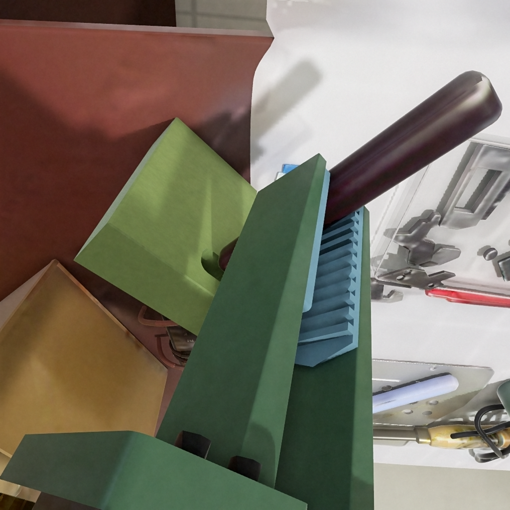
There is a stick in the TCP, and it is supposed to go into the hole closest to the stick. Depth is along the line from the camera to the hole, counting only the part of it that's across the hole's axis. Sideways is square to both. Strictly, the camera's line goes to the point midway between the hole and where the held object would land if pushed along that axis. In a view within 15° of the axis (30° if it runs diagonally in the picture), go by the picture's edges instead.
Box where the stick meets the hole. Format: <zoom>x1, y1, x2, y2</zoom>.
<zoom>180, 220, 280, 320</zoom>
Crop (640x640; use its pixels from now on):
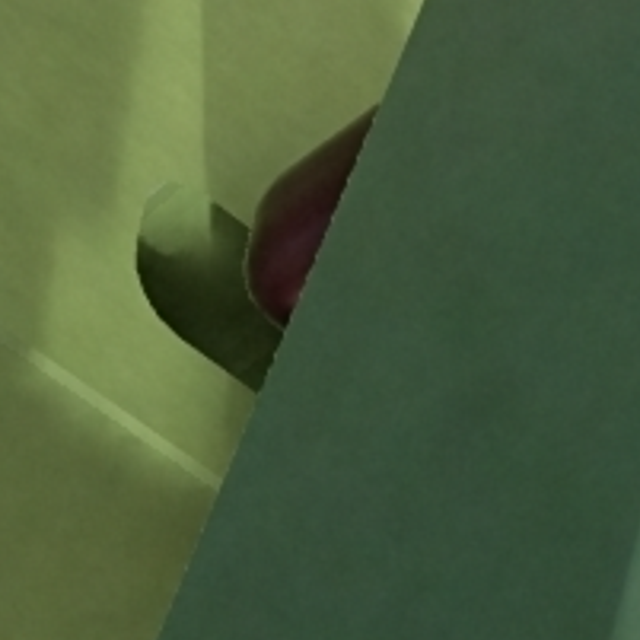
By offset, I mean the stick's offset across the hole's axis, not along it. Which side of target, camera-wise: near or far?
Far.
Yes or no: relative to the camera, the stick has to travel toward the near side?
Yes
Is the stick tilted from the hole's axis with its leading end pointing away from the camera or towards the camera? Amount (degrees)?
away, 1°
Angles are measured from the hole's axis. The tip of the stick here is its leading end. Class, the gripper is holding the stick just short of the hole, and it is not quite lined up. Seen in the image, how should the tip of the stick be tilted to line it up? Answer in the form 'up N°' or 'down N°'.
down 2°
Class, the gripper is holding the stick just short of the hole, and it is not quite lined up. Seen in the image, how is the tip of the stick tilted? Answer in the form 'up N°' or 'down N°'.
up 2°
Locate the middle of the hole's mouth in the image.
(241, 299)
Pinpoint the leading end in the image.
(307, 310)
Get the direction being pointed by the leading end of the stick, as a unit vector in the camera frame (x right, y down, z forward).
[-0.73, 0.49, 0.48]
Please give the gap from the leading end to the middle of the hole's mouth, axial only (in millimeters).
0.6 mm
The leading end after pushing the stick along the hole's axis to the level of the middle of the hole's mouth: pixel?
(299, 316)
